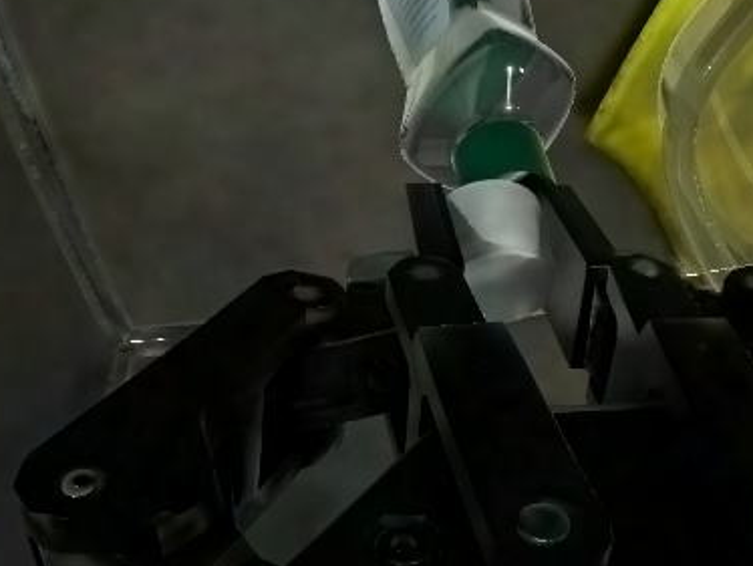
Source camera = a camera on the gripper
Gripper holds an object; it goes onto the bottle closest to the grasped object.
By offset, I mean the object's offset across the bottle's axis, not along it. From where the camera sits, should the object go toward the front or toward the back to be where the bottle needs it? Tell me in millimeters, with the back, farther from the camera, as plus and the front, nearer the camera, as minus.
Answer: +2.4 mm
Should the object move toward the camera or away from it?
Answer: away
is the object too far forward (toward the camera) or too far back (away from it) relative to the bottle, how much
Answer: too far forward, 2.4 mm
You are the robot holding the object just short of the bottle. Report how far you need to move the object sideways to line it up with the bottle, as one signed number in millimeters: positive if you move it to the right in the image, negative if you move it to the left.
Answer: +6.0 mm
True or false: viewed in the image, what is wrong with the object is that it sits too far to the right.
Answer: False
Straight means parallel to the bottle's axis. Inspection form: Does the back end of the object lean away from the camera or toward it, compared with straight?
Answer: The back end leans 4° away from the camera.
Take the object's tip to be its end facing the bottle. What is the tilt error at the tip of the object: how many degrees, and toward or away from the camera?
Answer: 4° toward the camera
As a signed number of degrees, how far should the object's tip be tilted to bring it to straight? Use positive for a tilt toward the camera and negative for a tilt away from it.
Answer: -4°
